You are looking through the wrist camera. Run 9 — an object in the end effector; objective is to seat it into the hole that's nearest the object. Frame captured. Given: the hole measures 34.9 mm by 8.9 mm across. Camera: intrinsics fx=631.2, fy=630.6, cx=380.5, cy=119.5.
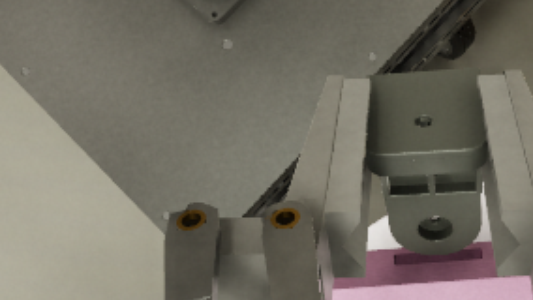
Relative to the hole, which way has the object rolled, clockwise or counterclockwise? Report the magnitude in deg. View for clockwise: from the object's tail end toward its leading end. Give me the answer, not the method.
2° clockwise
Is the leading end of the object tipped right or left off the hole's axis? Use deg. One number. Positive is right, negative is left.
0
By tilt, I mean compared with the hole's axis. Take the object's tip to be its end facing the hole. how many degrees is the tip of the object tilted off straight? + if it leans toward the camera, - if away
-23°
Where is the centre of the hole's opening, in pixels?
(437, 256)
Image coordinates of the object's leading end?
(437, 248)
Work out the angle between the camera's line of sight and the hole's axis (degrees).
61
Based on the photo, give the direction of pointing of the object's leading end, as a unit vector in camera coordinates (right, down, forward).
[0.11, 0.77, 0.63]
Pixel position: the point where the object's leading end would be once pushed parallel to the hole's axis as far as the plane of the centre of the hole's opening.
(438, 256)
